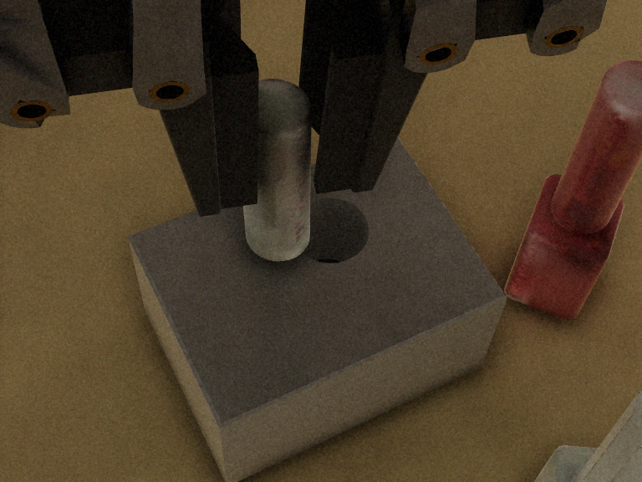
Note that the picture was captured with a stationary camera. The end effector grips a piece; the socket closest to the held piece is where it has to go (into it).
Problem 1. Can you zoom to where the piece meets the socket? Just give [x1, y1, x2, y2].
[170, 50, 480, 360]
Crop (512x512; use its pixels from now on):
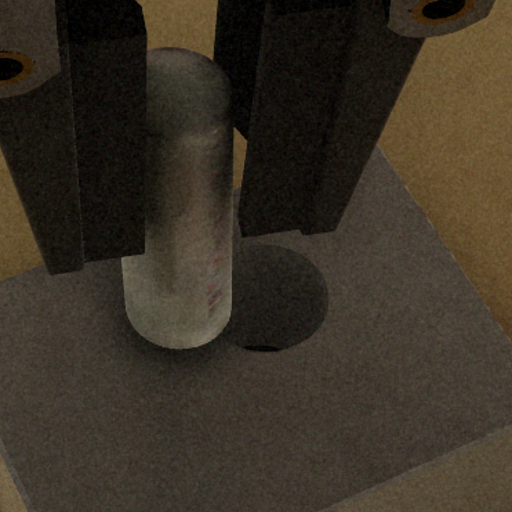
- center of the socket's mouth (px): (265, 296)
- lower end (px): (178, 310)
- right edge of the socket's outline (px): (329, 299)
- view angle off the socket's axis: 33°
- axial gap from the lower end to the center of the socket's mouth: 3.0 mm
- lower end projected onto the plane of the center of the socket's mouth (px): (178, 321)
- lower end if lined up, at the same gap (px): (265, 285)

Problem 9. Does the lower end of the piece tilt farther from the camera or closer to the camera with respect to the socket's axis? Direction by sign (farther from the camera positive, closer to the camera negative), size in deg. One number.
-2

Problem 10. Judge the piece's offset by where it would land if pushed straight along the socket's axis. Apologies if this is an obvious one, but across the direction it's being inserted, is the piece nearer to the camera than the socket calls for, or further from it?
nearer

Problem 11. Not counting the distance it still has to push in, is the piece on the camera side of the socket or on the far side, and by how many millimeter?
On the camera side, 4.7 mm.
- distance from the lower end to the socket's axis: 13.1 mm
